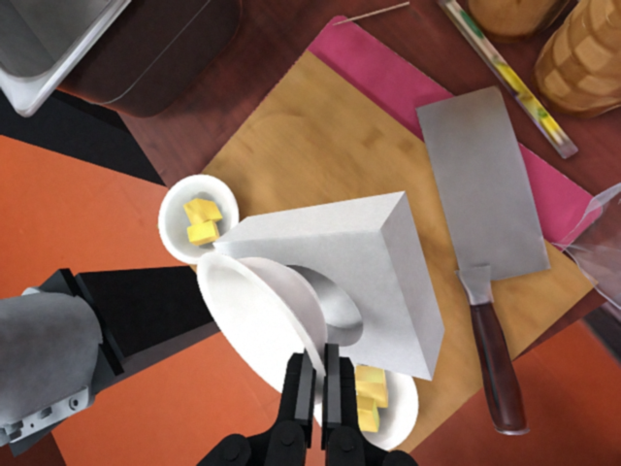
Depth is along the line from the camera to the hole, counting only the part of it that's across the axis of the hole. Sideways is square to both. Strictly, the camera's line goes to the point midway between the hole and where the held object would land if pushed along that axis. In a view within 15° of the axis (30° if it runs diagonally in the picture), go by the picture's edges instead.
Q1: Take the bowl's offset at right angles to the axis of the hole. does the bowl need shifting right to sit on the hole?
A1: yes
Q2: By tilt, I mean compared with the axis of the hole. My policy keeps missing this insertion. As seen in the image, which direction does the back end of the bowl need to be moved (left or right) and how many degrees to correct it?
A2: Right, 8 degrees
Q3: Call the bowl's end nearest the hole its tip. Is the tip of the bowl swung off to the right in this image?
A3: Yes.
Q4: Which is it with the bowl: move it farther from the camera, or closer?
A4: Move it farther from the camera, 19 mm.
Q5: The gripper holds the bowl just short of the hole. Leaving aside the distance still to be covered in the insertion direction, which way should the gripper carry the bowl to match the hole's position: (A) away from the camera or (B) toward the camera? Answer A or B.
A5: A
